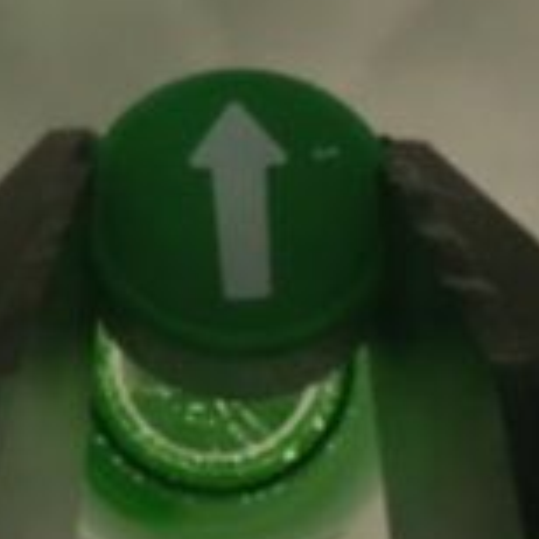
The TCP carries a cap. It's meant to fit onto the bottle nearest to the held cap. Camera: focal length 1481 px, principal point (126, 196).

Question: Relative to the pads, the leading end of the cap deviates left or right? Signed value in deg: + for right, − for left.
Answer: -1
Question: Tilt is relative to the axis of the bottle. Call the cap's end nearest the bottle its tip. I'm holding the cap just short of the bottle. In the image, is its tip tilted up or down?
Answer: Down
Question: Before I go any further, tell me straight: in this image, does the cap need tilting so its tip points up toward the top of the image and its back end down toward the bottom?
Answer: Yes
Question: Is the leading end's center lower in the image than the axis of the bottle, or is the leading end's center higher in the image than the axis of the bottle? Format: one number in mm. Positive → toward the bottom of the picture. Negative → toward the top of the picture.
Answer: -8.6
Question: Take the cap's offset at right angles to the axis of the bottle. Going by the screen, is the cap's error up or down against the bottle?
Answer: The error is up on the screen.
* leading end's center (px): (237, 258)
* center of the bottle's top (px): (217, 351)
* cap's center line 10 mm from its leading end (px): (239, 212)
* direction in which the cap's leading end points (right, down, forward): [0.04, 0.46, 0.89]
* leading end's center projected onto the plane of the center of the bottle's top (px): (235, 267)
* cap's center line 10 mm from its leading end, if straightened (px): (240, 246)
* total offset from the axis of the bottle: 8.9 mm
